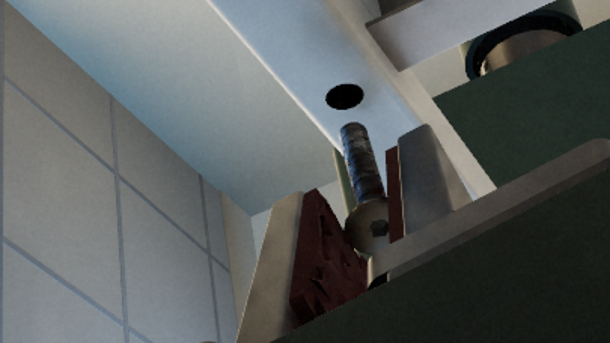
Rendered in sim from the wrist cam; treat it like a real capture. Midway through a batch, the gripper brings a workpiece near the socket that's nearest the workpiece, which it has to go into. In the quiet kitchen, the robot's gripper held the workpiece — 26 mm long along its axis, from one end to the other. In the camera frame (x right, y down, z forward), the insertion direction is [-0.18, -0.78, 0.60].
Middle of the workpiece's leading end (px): (352, 132)
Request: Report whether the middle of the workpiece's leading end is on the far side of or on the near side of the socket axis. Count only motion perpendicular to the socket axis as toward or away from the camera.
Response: Far side
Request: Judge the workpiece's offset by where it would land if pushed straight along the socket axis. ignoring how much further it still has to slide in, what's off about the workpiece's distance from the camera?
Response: it's too far
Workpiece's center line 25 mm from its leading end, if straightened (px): (377, 256)
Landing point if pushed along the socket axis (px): (348, 111)
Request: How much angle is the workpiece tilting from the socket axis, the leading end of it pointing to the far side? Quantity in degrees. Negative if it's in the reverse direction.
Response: 15.4
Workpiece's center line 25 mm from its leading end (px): (378, 225)
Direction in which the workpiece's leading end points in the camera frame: [-0.18, -0.59, 0.79]
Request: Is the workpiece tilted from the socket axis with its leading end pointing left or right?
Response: Left
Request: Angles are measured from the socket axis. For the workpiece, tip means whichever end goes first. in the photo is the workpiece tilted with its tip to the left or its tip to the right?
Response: left
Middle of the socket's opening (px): (344, 96)
